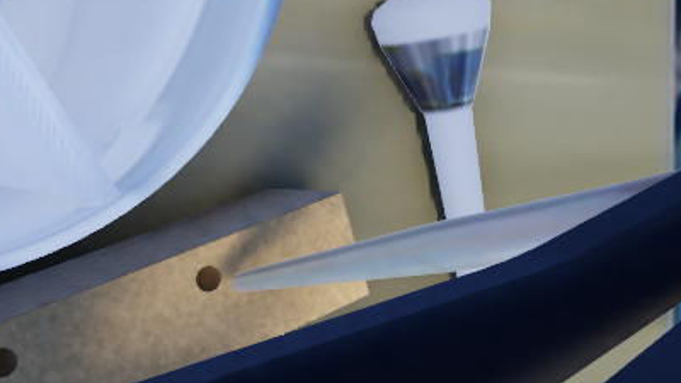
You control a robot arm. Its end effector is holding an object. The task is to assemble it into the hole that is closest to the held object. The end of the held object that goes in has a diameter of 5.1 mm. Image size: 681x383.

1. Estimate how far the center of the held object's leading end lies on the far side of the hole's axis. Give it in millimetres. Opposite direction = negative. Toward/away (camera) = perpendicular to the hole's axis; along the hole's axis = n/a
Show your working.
Leading end at (237, 282), hole at (208, 278)
Gap along the axis ≈ 19.8 mm
Pushed straight in, it lands at (198, 274)
Its miss has a component of 10.9 px to the near side
Scale that way ≈ 4.28 px/mm
Offset = 10.9 / 4.28 = 2.5 mm
Answer: -2.5

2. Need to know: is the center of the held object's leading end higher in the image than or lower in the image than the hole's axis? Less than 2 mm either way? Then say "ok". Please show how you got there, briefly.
Leading end at (237, 282), hole at (208, 278)
Gap along the axis ≈ 19.8 mm
Pushed straight in, it lands at (198, 274)
Its miss has a component of 2.4 px toward the top of the picture
Scale that way ≈ 4.59 px/mm
Offset = 2.4 / 4.59 = 0.5 mm
Answer: ok

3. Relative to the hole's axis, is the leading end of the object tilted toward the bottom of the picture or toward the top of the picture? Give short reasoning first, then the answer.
Leading end at (237, 282)
50 mm back along its center line: (364, 260)
If it were straight, that would be at (371, 313)
The difference has a component of 49.0 px toward the top of the picture
At about 6.26 px/mm, that's 49.0 / 6.26 = 7.8 mm
Its tail end leans asin(7.8 / 50) = 9° that way, so its leading end points toward the bottom of the picture
Answer: Down

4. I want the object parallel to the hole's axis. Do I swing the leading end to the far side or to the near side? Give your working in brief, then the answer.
Leading end at (237, 282)
50 mm back along its center line: (364, 260)
If it were straight, that would be at (371, 313)
The difference has a component of 16.8 px to the near side
At about 5.23 px/mm, that's 16.8 / 5.23 = 3.2 mm
Its tail end leans asin(3.2 / 50) = 4° that way, so its leading end points to the far side
Answer: Near side

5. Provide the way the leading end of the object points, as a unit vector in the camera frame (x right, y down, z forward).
[-0.58, 0.13, 0.80]
